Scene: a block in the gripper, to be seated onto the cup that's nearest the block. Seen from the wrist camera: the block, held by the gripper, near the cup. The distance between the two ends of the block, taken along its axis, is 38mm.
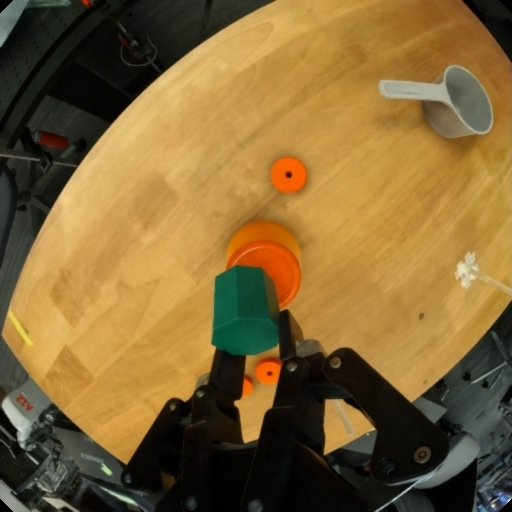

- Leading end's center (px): (243, 287)
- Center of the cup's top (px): (263, 280)
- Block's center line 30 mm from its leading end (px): (246, 326)
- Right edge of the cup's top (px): (298, 285)
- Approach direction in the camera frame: [0.04, -0.19, 0.98]

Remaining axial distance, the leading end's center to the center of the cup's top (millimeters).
Hard to tell from this far: probably 7 to 26 mm. A closer look would help.
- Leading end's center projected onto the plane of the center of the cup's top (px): (246, 277)

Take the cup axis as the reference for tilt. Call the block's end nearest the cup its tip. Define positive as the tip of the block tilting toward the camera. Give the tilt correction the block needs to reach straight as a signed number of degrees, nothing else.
-27

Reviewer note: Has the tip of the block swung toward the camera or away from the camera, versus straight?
The tip has swung 27° toward the camera.

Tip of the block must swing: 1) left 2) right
2

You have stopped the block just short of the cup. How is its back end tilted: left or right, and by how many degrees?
Right, 11°
